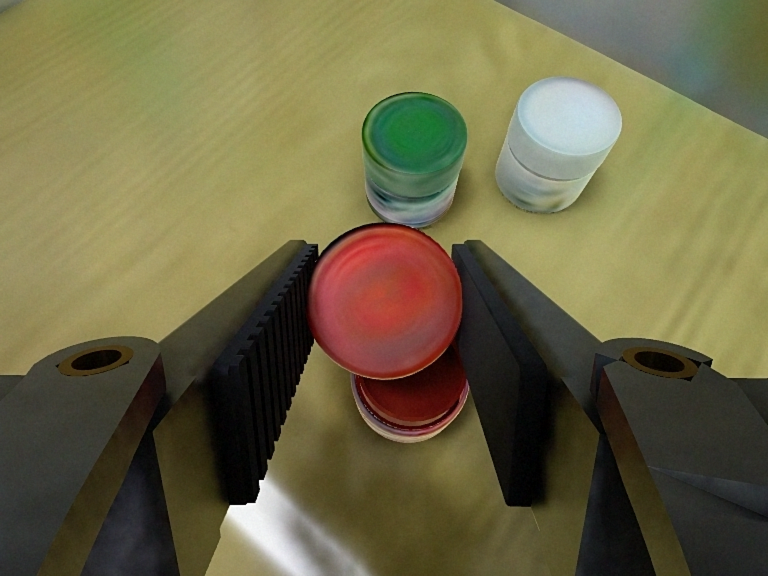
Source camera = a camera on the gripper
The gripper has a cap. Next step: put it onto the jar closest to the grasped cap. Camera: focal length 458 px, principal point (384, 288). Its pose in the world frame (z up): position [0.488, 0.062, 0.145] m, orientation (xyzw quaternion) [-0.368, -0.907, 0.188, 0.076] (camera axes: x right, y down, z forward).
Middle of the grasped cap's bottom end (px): (384, 305)
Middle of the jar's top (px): (412, 364)
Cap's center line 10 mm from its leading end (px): (383, 298)
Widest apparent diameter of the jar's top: 111 px
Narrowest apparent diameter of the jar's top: 106 px
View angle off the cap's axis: 8°
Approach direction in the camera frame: [0.00, 0.40, 0.92]
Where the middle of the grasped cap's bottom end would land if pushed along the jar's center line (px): (384, 326)
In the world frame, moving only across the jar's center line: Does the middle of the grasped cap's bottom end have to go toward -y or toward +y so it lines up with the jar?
+y
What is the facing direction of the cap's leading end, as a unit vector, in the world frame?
[-0.17, -0.15, -0.98]
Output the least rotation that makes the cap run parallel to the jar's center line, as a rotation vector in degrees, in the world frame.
[9, -10, 0]
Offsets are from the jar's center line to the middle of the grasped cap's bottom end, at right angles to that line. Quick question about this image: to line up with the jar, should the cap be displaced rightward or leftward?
It should be displaced rightward.
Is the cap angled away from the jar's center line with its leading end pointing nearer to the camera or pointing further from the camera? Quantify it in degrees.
13° further
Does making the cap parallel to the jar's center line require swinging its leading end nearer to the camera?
Yes
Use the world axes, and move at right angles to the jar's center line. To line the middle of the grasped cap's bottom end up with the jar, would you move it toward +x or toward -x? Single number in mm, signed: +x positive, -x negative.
2.0
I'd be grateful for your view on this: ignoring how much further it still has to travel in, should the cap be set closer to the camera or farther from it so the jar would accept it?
closer
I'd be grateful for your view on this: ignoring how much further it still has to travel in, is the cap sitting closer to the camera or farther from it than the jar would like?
farther
